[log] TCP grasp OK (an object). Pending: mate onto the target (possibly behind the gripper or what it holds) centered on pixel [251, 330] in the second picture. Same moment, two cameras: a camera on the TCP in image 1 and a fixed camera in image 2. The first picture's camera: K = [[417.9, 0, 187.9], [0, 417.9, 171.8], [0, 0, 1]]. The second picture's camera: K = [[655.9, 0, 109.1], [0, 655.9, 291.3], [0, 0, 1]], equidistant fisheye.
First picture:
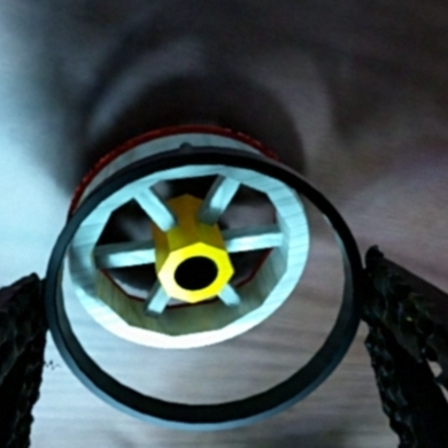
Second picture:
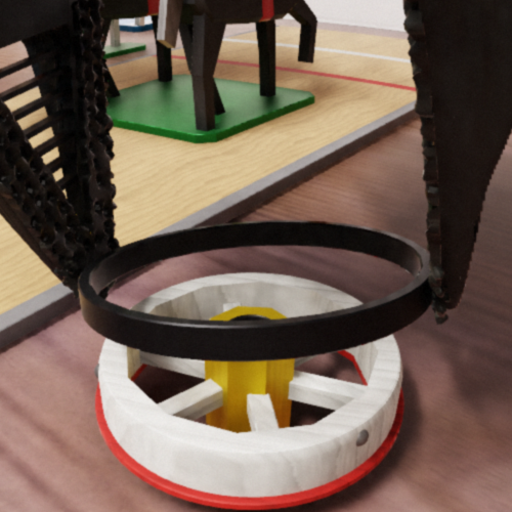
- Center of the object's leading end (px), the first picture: (203, 292)
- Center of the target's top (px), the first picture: (196, 274)
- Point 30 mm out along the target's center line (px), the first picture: (221, 376)
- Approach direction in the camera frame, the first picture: [-0.15, -0.45, 0.88]
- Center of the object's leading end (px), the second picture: (256, 288)
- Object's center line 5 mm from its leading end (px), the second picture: (255, 264)
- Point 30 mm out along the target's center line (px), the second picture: (250, 197)
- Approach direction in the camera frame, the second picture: [0.11, 0.86, 0.50]
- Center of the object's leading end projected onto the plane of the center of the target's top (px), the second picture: (256, 325)
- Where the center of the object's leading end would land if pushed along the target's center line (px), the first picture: (197, 267)

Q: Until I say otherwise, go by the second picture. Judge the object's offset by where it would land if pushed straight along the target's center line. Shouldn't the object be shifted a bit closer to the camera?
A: Yes

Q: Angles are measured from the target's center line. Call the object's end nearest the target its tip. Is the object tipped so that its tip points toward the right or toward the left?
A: Its tip points toward the right.

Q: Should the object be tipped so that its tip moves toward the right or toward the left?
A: Its tip should move toward the left.

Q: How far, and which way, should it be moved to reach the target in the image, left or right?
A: 1.0 mm left

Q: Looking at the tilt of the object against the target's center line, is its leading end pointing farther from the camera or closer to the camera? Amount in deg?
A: 12.0° closer

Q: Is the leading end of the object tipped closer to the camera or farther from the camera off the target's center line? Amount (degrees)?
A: 12.0° closer
